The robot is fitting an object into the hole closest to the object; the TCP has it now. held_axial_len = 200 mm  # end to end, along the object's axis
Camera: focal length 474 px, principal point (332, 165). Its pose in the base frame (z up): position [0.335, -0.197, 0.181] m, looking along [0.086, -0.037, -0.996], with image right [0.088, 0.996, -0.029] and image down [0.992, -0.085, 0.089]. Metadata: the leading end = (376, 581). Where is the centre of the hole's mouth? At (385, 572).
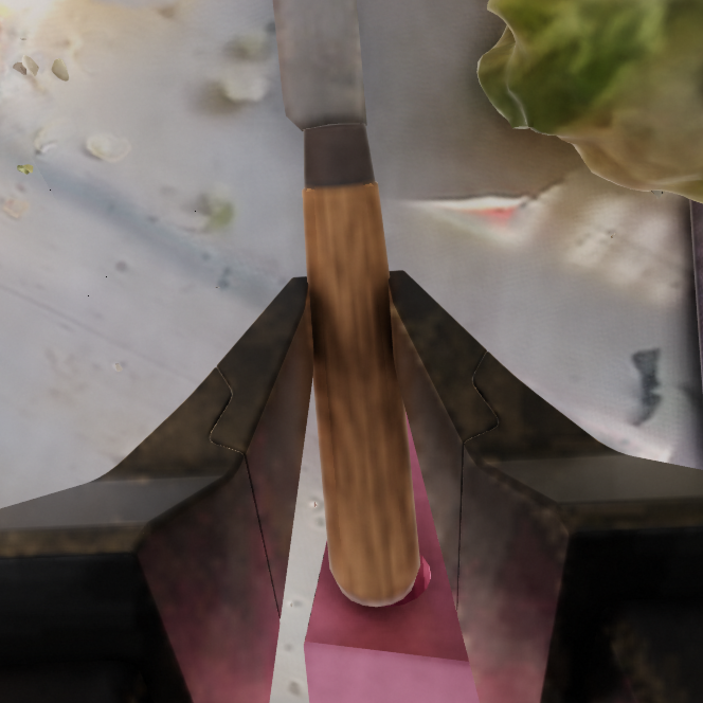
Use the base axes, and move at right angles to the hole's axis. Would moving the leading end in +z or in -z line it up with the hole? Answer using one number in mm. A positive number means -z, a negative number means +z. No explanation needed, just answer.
5.0
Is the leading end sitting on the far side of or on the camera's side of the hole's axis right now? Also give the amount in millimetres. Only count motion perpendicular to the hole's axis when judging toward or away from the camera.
Camera's side, 5.0 mm
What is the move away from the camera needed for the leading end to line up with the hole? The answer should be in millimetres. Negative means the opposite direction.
5.0
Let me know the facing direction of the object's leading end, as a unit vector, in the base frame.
[1.00, 0.01, -0.02]
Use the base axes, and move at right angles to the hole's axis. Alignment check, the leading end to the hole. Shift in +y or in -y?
+y
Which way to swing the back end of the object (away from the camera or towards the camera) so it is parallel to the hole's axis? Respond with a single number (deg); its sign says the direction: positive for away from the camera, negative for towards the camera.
1
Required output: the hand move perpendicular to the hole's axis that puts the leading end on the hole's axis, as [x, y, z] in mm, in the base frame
[0.0, 2.2, -5.0]
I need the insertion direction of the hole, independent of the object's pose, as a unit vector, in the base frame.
[1.00, 0.00, 0.00]
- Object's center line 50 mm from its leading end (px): (357, 383)
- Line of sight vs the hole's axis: 44 degrees
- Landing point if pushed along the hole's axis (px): (377, 593)
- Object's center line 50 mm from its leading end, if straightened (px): (359, 381)
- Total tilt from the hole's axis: 1 degree
